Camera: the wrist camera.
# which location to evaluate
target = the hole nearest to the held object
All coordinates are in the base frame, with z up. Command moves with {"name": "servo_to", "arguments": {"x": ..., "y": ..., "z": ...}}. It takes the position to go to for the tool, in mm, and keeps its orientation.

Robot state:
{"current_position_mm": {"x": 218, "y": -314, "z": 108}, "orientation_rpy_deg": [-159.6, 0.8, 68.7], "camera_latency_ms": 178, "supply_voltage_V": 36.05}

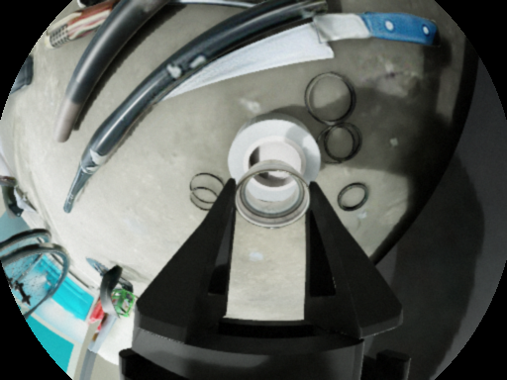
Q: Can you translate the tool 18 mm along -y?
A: {"name": "servo_to", "arguments": {"x": 218, "y": -332, "z": 108}}

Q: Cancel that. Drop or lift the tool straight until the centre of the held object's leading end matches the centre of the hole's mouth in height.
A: {"name": "servo_to", "arguments": {"x": 218, "y": -314, "z": 77}}
